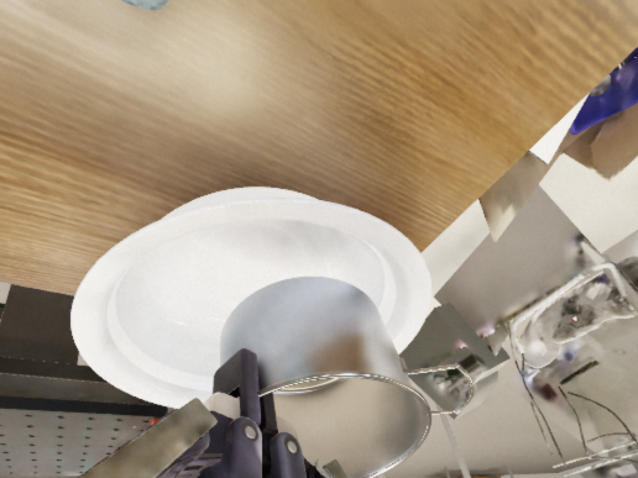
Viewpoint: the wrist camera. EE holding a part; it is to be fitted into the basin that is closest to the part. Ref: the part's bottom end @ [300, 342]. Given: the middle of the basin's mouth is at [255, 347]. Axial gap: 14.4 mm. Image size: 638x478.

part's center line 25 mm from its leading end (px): [307, 375]
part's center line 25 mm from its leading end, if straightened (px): [308, 381]
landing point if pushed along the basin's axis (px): [296, 321]
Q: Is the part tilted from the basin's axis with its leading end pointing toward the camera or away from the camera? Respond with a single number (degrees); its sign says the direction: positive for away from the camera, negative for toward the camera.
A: 13
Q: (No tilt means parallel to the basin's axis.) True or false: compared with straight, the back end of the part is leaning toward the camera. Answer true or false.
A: true
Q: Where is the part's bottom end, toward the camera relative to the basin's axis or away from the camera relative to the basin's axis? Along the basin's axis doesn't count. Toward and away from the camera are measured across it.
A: toward
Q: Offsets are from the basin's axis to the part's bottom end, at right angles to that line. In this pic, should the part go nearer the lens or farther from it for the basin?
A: Farther
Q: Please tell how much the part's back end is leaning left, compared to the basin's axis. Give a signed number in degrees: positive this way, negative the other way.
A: 1
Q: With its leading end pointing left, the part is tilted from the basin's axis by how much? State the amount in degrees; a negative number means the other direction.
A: -1
